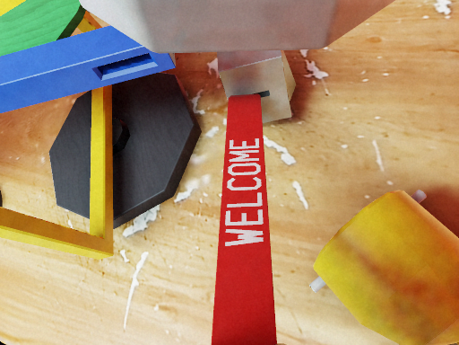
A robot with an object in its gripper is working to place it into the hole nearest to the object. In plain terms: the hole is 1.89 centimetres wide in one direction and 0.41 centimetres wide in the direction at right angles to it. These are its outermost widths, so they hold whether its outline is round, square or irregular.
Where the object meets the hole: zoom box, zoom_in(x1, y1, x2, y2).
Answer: zoom_in(190, 70, 320, 200)
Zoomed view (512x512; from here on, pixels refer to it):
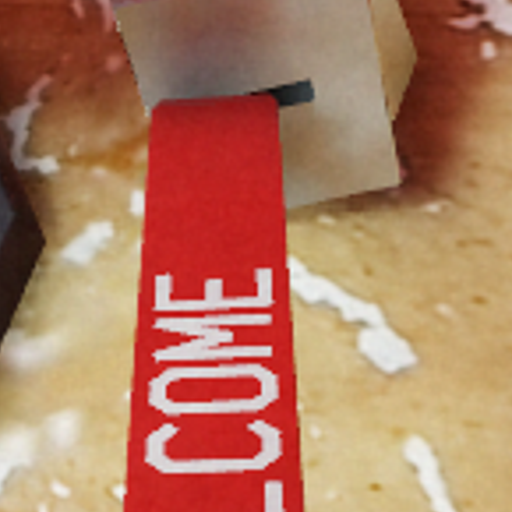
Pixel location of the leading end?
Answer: [214, 100]
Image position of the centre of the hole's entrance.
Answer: [249, 104]
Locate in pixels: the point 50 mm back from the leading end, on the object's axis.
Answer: [214, 304]
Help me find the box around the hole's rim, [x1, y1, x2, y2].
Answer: [183, 78, 315, 129]
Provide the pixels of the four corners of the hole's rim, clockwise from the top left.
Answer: [183, 108], [311, 78], [315, 100], [189, 129]
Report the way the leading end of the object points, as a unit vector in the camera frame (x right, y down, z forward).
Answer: [0.03, -0.64, 0.77]
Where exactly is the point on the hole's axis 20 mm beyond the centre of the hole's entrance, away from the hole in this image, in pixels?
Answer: [263, 199]
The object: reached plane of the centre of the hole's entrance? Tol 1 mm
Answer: Yes
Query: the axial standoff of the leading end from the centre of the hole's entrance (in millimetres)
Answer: 1 mm
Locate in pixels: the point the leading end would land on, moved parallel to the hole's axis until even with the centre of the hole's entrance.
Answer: [214, 97]
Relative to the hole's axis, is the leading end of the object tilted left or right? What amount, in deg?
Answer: Right, 3 deg
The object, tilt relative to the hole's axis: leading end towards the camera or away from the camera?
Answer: Away
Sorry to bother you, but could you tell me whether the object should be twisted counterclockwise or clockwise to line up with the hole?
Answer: Counterclockwise
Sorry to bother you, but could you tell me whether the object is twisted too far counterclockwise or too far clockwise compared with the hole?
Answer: Clockwise
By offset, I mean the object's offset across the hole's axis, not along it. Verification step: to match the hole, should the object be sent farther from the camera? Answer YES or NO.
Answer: YES
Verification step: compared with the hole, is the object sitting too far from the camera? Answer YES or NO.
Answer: NO
